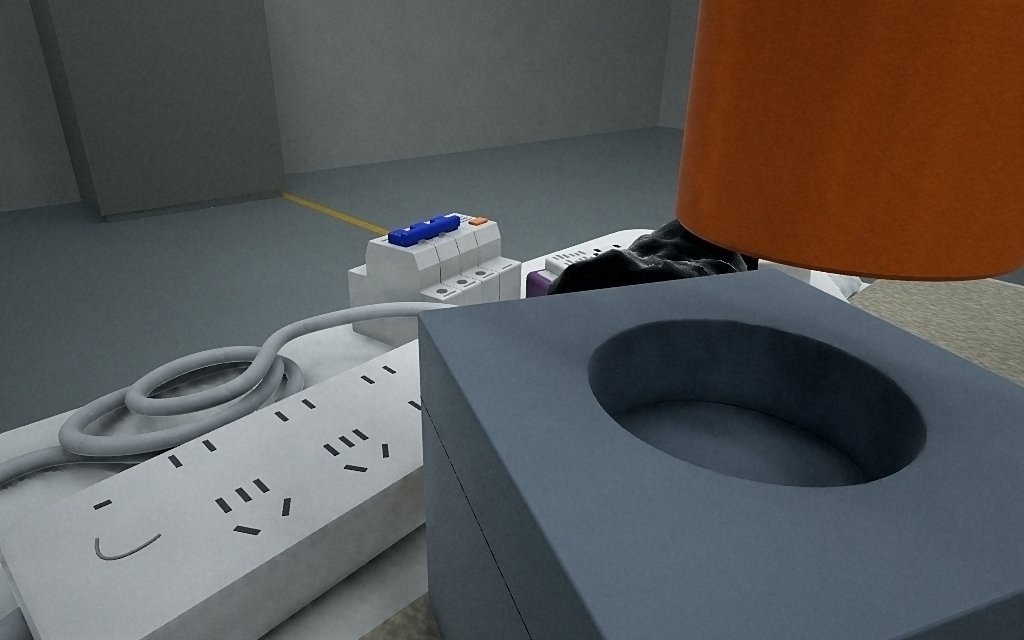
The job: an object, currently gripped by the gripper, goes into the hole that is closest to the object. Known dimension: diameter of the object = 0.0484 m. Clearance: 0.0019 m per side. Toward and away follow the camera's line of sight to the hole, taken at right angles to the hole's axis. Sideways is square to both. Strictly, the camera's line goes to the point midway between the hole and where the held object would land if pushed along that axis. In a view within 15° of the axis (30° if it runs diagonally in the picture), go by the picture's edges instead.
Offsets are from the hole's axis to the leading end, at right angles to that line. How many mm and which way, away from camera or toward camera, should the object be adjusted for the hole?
6 mm toward the camera.

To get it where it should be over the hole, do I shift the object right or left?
left

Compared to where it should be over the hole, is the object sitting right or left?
right
